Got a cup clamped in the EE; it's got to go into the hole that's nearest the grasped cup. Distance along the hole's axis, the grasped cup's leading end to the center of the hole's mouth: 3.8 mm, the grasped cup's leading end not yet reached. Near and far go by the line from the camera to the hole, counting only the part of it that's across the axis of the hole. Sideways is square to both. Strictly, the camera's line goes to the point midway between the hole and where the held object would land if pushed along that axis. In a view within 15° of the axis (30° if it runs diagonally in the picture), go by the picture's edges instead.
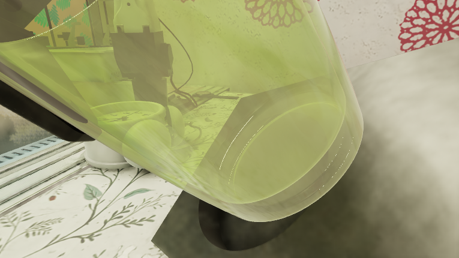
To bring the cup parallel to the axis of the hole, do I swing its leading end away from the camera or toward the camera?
away
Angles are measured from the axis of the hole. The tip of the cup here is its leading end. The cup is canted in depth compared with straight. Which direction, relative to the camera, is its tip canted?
Toward the camera
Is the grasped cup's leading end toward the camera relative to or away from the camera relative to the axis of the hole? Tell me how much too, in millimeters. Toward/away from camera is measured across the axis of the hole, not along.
toward, 11.4 mm
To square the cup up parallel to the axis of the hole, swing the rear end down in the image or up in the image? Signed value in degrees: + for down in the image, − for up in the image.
1
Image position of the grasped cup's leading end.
[284, 152]
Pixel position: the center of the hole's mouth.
[253, 170]
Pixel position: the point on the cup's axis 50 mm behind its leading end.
[195, 55]
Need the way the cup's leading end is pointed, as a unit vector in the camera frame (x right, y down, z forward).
[0.67, 0.66, 0.35]
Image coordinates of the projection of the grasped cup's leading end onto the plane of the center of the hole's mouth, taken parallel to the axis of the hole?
[290, 157]
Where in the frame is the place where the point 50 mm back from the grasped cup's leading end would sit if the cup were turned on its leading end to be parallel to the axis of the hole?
[195, 57]
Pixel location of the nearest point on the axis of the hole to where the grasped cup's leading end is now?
[248, 165]
